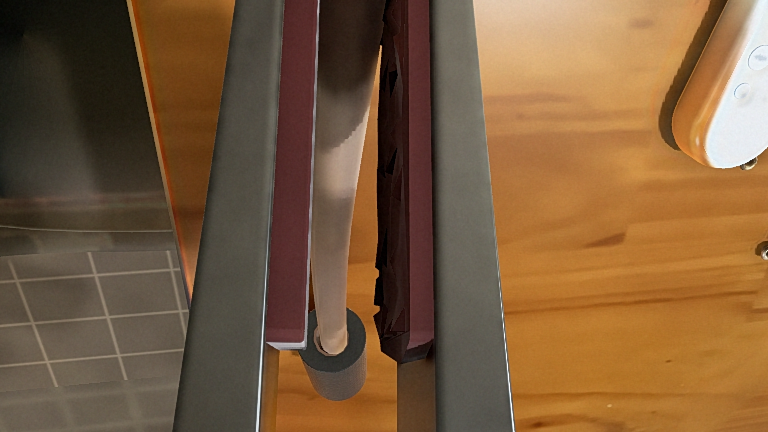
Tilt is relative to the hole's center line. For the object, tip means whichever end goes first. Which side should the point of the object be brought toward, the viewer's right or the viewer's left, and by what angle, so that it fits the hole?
The viewer's right, 2°
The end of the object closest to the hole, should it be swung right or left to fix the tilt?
It should be swung right.
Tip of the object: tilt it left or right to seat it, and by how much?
Right by 2°
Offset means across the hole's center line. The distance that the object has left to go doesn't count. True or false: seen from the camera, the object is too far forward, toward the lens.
True
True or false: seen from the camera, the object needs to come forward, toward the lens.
False
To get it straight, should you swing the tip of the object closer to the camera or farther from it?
closer
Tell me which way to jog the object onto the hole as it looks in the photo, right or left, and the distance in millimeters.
Left, 0.7 millimeters
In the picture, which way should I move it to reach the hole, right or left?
left
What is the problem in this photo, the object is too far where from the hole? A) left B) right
B
